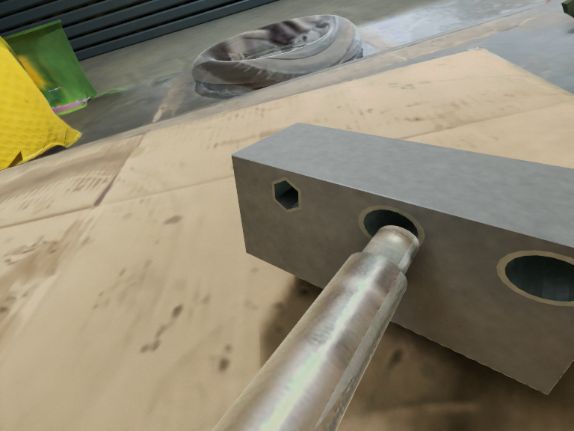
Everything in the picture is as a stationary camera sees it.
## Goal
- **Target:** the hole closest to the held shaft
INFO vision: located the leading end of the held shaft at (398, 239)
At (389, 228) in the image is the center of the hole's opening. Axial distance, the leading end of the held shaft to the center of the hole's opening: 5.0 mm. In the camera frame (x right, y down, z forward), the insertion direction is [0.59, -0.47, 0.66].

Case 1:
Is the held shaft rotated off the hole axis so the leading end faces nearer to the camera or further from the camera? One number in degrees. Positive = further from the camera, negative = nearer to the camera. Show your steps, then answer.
Leading end at (398, 239)
50 mm back along its center line: (305, 380)
If it were straight, that would be at (302, 377)
The difference has a component of 0.8 px further from the camera
At about 2.29 px/mm, that's 0.8 / 2.29 = 0.3 mm
Its tail end leans asin(0.3 / 50) = 0° that way
Final answer: 0

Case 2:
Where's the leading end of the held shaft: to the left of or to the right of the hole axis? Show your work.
Leading end at (398, 239), hole at (389, 228)
Gap along the axis ≈ 5.0 mm
Pushed straight in, it lands at (404, 230)
Its miss has a component of 13.1 px to the right
Scale that way ≈ 3.43 px/mm
Offset = 13.1 / 3.43 = 3.8 mm
Final answer: right

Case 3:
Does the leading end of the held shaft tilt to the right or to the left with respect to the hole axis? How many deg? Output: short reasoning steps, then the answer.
Leading end at (398, 239)
50 mm back along its center line: (305, 380)
If it were straight, that would be at (302, 377)
The difference has a component of 4.3 px to the right
At about 5.69 px/mm, that's 4.3 / 5.69 = 0.8 mm
Its tail end leans asin(0.8 / 50) = 1° that way, so its leading end points to the left
Final answer: 1 deg left

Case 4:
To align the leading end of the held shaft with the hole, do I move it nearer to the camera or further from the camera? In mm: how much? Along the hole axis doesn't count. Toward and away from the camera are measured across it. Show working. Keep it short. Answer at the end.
Leading end at (398, 239), hole at (389, 228)
Gap along the axis ≈ 5.0 mm
Pushed straight in, it lands at (404, 230)
Its miss has a component of 6.3 px nearer to the camera
Scale that way ≈ 2.64 px/mm
Offset = 6.3 / 2.64 = 2.4 mm
Final answer: 2.4 mm further
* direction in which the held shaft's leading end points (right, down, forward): [0.58, -0.48, 0.66]
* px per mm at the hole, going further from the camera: 2.6
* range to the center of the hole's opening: 10.4 cm
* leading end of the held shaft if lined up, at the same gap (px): (383, 236)
